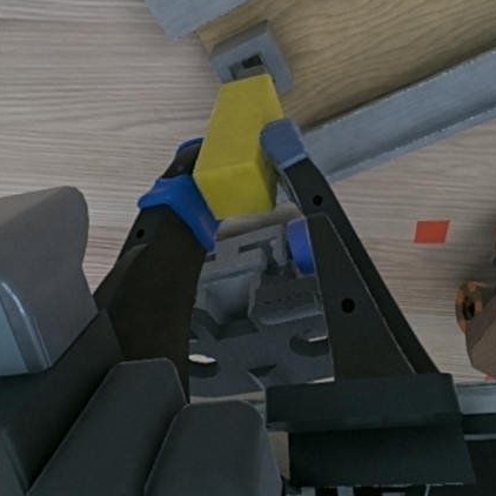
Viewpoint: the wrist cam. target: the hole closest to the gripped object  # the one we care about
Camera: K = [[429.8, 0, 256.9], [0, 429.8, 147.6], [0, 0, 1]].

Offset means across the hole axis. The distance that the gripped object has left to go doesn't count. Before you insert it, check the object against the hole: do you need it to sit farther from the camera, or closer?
Farther
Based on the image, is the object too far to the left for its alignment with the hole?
No
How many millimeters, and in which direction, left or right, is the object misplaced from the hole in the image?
2.3 mm, right
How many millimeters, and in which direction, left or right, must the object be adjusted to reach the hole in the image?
2.3 mm, left
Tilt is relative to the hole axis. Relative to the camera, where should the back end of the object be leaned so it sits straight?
Toward the camera
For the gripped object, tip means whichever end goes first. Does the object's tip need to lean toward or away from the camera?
It needs to lean away from the camera.
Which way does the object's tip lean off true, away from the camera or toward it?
Toward
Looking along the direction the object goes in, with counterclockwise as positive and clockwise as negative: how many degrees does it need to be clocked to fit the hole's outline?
10°
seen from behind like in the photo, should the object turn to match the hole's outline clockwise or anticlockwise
anticlockwise
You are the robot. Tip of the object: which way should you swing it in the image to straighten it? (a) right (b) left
b
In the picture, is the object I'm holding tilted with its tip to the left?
No
